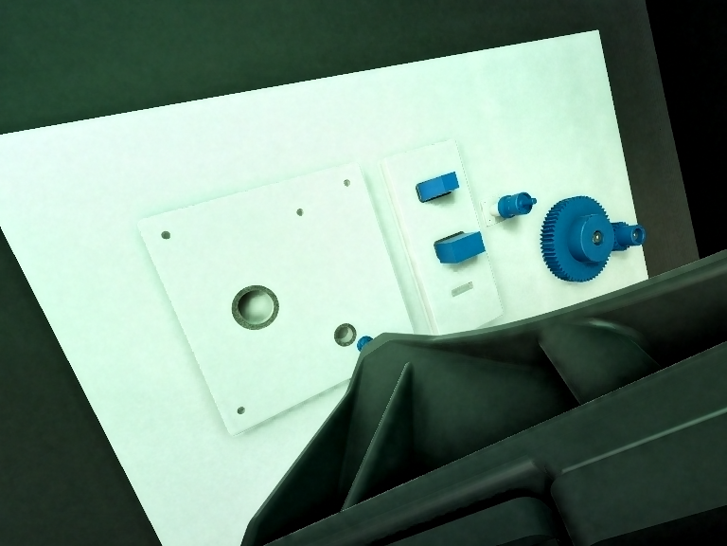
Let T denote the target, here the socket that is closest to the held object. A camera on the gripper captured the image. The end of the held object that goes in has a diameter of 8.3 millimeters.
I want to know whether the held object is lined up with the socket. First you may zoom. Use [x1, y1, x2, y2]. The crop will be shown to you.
[310, 280, 410, 380]
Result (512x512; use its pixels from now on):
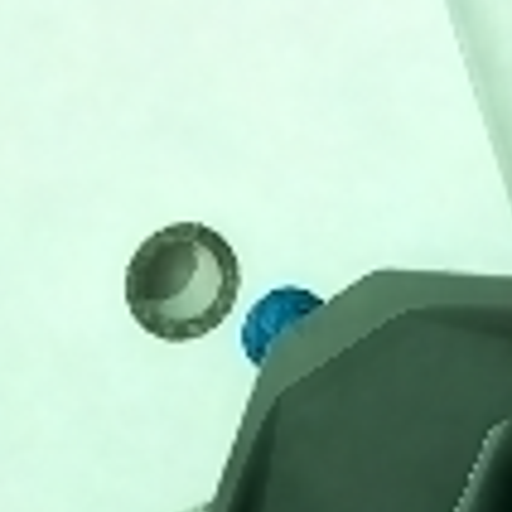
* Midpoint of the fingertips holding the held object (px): (390, 360)
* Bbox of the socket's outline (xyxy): [143, 240, 222, 323]

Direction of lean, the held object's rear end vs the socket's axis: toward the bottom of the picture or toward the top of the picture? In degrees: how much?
Unclear from this view: somewhere between 12 deg up and 30 deg down. A closer look or another angle would help.
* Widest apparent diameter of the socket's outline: 84 px
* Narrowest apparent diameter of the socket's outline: 77 px
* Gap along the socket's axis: 29.1 mm
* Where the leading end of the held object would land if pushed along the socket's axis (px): (193, 261)
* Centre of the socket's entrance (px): (183, 282)
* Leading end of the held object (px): (283, 329)
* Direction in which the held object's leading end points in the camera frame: [-0.32, -0.05, 0.95]
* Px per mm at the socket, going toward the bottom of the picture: 9.3

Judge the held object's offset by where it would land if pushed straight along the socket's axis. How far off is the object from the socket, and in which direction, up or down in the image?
2.1 mm up

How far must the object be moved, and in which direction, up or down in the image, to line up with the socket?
2.1 mm down
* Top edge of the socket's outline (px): (183, 240)
